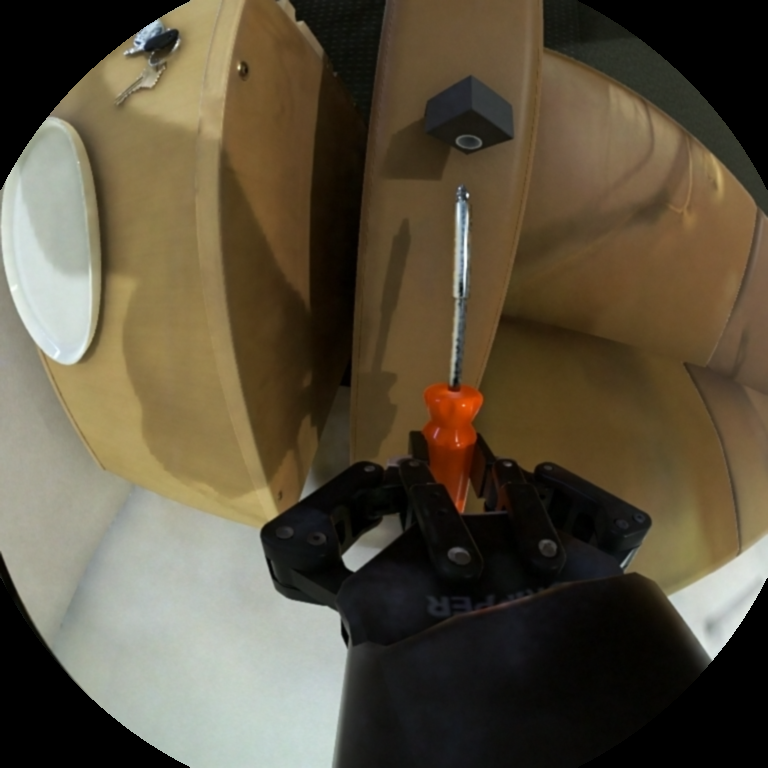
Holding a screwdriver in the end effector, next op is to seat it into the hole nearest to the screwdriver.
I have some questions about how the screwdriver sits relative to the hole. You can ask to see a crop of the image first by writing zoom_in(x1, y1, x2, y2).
zoom_in(380, 120, 530, 270)
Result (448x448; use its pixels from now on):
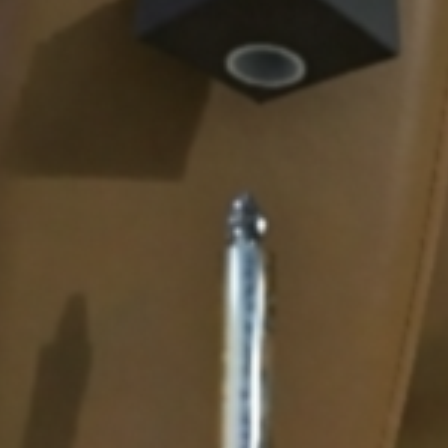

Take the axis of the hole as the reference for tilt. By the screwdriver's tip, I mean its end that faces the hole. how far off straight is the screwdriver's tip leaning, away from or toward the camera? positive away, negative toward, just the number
-4°

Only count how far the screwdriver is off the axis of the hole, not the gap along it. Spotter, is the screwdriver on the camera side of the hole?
No

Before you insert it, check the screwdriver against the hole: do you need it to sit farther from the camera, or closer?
Closer

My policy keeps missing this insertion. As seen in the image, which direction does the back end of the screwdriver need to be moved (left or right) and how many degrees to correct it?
Left, 3 degrees

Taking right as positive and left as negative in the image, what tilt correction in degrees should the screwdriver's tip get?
3°

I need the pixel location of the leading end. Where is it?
(244, 191)

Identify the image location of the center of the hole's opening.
(265, 66)

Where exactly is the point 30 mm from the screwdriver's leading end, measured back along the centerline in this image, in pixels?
(245, 362)

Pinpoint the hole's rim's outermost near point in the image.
(266, 49)

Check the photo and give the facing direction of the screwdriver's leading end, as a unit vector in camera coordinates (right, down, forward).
[0.02, -0.95, -0.30]

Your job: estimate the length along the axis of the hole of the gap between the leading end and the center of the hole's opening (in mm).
24.4 mm

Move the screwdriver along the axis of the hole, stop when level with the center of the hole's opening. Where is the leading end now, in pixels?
(249, 74)
